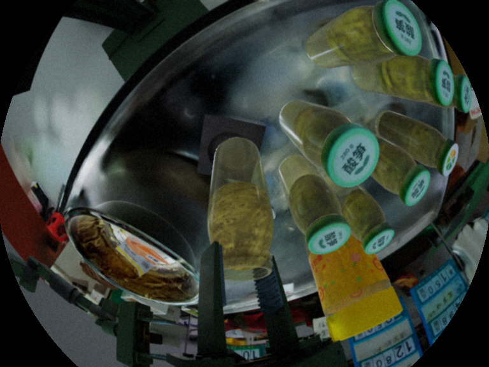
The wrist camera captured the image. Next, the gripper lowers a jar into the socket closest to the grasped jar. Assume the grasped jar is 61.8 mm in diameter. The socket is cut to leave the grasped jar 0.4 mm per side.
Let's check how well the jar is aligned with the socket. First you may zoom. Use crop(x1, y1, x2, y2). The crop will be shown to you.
crop(70, 70, 320, 320)
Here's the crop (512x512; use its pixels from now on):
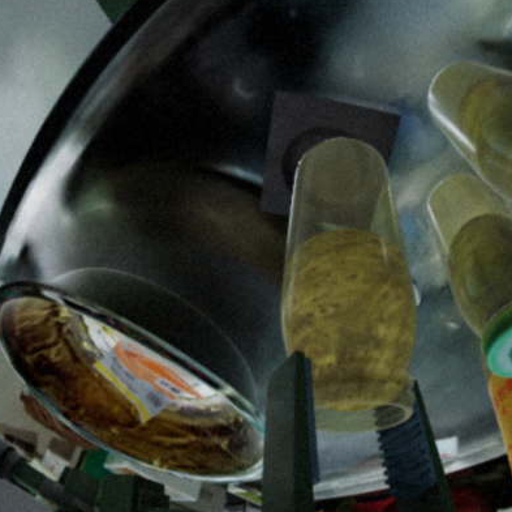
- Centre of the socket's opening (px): (324, 168)
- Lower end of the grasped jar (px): (341, 174)
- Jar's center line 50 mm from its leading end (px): (344, 223)
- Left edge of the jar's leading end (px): (299, 170)
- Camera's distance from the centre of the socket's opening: 25.1 cm

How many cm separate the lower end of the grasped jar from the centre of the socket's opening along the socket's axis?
Unclear at this size: probably 0.00 to 1.70 cm. A closer look would help.
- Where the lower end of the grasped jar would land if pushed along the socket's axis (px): (342, 167)
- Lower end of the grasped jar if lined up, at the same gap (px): (323, 175)

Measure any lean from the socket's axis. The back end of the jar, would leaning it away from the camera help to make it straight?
No

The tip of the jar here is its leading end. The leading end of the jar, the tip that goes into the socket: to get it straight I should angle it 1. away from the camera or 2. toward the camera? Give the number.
1

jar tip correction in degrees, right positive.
5

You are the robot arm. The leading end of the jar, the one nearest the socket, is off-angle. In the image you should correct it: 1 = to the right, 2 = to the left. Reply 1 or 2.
1

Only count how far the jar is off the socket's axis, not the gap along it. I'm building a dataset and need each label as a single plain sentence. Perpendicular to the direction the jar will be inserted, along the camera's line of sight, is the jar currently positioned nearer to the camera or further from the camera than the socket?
It is positioned nearer to the camera.

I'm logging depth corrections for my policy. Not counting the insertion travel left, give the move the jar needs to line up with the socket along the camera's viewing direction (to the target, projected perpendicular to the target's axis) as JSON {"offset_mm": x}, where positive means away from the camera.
{"offset_mm": 2.5}
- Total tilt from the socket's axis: 13°
